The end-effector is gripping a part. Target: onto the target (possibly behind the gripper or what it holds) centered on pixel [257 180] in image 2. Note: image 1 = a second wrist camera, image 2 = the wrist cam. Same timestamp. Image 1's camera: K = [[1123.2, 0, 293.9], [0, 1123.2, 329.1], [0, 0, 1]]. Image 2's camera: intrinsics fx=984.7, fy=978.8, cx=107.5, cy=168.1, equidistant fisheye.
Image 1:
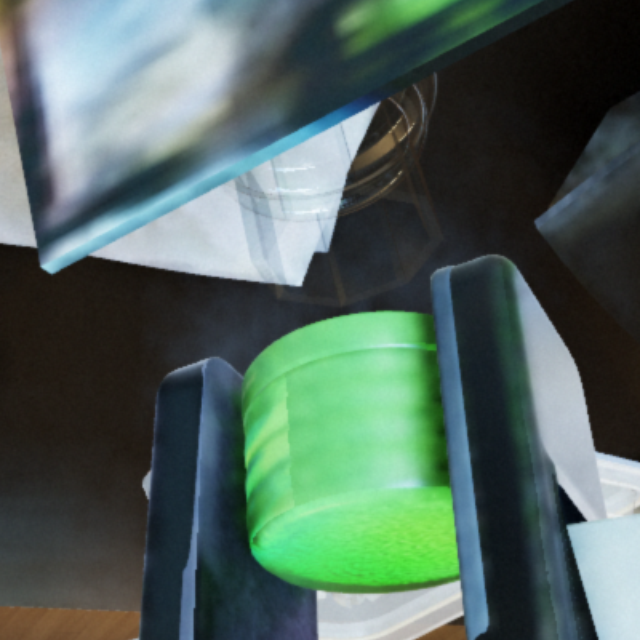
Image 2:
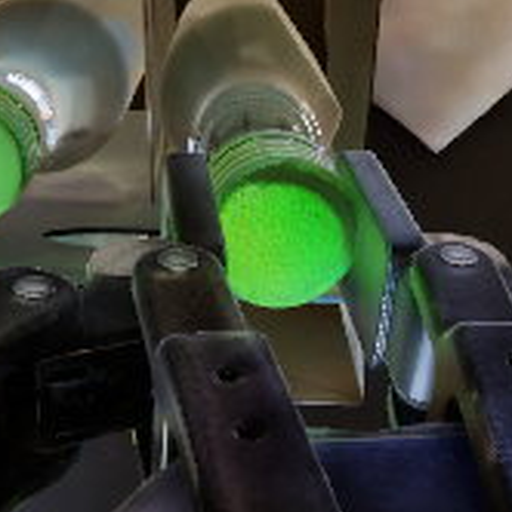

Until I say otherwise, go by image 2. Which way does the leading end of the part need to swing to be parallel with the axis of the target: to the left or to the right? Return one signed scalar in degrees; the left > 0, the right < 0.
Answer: -7
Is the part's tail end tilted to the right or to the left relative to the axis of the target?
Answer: right
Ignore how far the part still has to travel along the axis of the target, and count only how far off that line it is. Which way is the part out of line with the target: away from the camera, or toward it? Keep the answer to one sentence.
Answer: It is out of line toward the camera.
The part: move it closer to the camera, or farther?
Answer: Farther
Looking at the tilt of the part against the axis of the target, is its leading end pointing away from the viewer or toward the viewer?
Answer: toward
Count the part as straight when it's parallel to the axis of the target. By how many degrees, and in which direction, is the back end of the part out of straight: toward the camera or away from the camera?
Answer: 3°, away from the camera
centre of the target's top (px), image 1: (348, 249)
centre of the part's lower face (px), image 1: (372, 381)
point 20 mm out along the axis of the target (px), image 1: (391, 413)
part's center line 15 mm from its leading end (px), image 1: (386, 523)
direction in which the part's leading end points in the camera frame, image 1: [-0.05, -0.84, 0.54]
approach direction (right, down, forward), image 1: [-0.18, -0.82, 0.55]
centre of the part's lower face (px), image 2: (267, 200)
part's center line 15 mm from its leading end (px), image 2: (282, 233)
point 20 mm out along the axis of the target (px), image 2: (259, 214)
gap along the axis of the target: 15.2 mm
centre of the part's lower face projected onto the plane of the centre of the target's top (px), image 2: (265, 174)
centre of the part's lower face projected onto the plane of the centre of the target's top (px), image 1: (341, 260)
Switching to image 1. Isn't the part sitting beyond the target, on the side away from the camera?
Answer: Yes
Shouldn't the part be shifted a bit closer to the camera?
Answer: Yes
